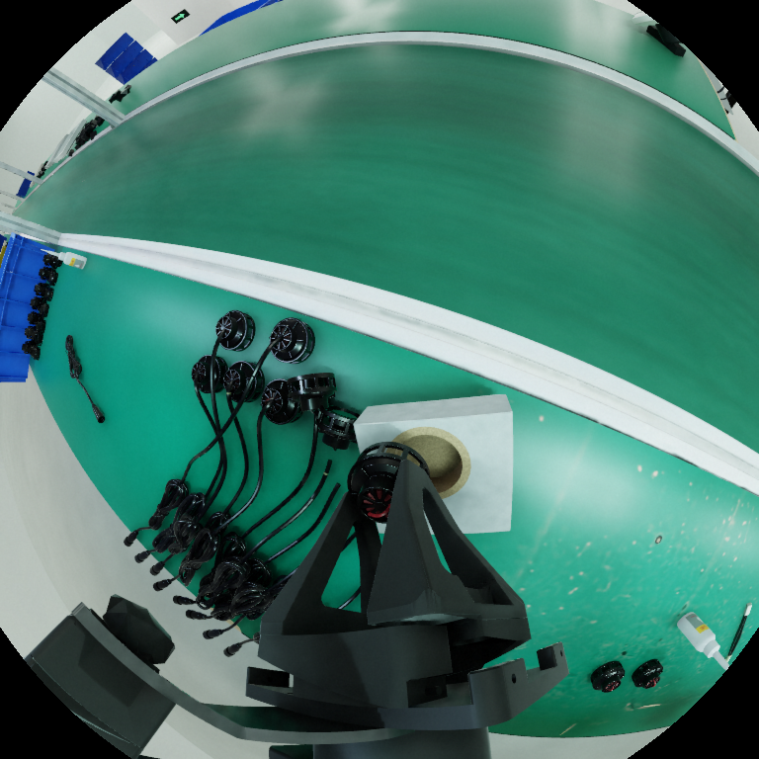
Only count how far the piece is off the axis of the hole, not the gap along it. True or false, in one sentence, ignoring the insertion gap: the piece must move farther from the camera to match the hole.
True, it must move farther from the camera.

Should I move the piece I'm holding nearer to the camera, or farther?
I should move it farther.

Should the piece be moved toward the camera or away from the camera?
away from the camera

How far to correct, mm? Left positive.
-17 mm
